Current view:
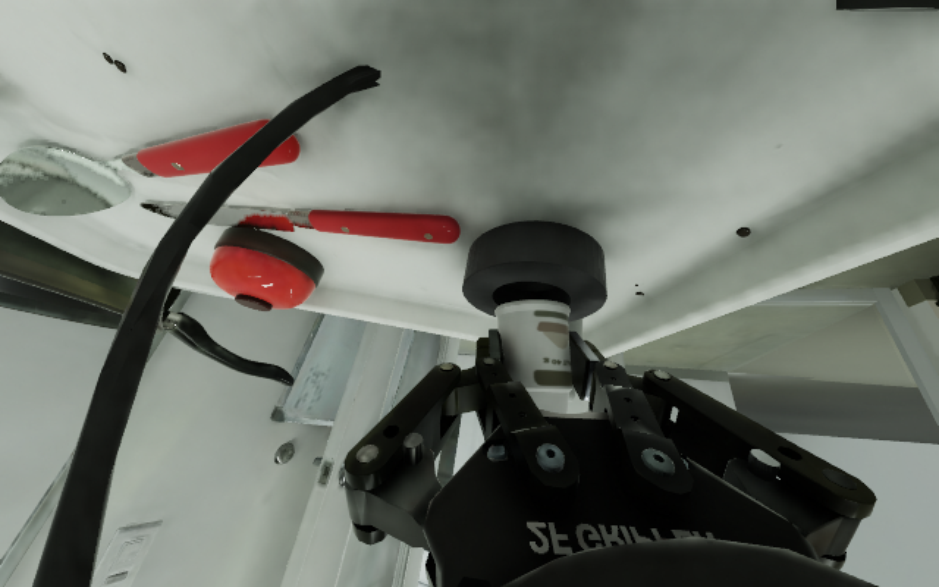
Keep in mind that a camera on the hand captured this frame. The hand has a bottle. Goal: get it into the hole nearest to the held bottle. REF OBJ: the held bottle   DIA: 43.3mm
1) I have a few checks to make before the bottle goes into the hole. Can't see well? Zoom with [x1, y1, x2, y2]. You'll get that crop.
[440, 270, 660, 490]
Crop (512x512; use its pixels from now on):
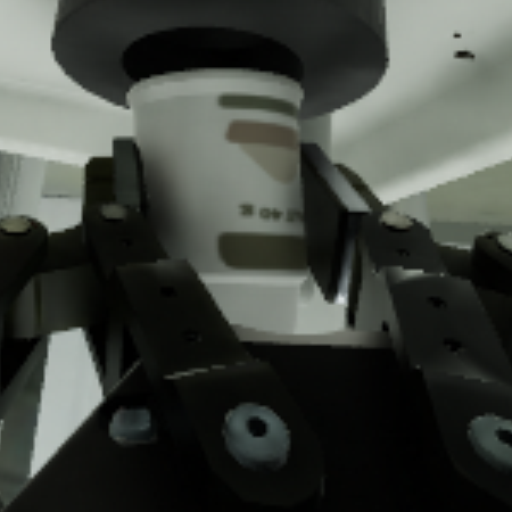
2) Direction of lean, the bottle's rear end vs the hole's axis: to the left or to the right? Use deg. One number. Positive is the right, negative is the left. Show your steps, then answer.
Leading end at (212, 92)
50 mm back along its center line: (221, 300)
If it were straight, that would be at (200, 297)
The difference has a component of 21.9 px to the right
At about 4.53 px/mm, that's 21.9 / 4.53 = 4.8 mm
Its rear end leans asin(4.8 / 50) = 6° that way, so its leading end points to the left
Answer: 6
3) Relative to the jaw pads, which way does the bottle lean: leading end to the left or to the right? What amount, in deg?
0°
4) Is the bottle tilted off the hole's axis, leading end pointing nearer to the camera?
yes
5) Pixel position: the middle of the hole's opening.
(209, 69)
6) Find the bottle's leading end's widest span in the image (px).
174
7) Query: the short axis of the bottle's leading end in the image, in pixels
43
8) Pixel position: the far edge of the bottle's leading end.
(209, 111)
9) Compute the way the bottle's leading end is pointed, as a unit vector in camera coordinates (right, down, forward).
[0.03, -0.95, 0.30]
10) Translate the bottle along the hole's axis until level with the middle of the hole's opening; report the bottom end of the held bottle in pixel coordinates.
(213, 70)
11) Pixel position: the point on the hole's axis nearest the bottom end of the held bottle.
(208, 91)
